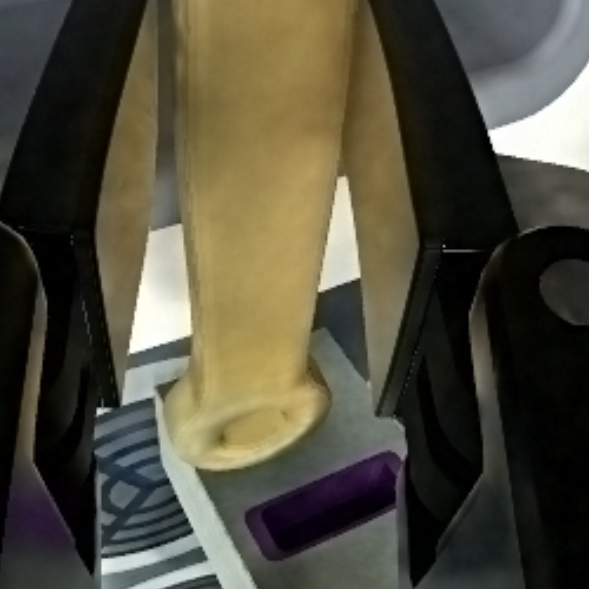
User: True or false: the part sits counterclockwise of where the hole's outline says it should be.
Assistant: False.
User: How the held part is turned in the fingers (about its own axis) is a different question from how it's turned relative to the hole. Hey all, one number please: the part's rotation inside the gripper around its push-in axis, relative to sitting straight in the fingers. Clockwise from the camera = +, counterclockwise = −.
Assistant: -18°
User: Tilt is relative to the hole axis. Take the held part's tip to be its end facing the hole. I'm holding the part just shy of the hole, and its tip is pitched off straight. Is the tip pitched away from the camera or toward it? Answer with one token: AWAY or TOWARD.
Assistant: AWAY
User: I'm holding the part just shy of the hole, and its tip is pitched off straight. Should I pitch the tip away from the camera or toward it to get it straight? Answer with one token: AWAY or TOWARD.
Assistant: TOWARD
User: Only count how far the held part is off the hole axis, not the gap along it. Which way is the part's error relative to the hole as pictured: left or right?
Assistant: Left
